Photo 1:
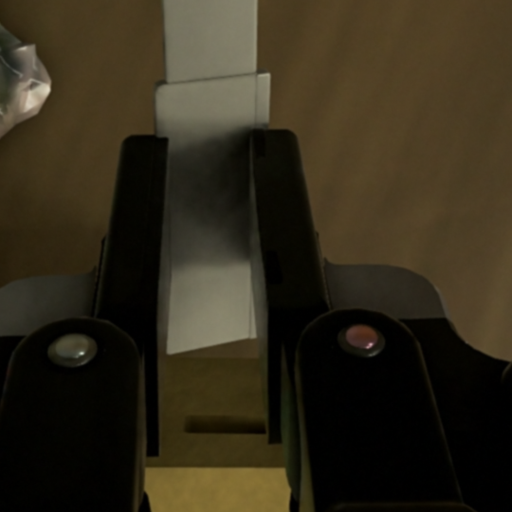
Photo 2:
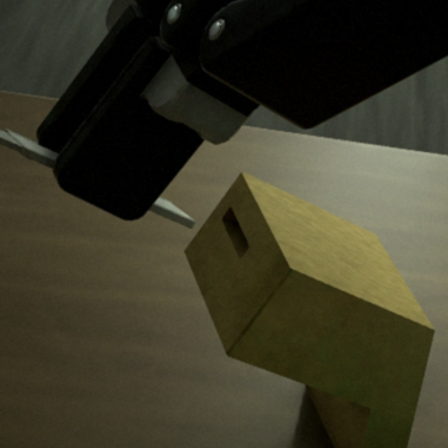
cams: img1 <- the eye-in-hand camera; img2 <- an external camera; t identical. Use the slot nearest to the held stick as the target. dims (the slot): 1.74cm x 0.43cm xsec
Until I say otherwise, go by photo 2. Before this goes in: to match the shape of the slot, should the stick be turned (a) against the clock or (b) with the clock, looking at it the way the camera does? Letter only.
b
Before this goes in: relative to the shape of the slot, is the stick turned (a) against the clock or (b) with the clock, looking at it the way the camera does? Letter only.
a
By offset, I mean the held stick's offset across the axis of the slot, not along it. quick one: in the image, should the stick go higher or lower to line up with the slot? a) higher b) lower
a
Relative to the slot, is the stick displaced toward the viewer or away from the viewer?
Toward the viewer
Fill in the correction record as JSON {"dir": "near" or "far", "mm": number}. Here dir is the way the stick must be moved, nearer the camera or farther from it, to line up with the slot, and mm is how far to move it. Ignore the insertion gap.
{"dir": "far", "mm": 4.1}
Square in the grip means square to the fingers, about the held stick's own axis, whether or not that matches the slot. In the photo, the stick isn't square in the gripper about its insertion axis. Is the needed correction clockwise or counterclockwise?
Clockwise
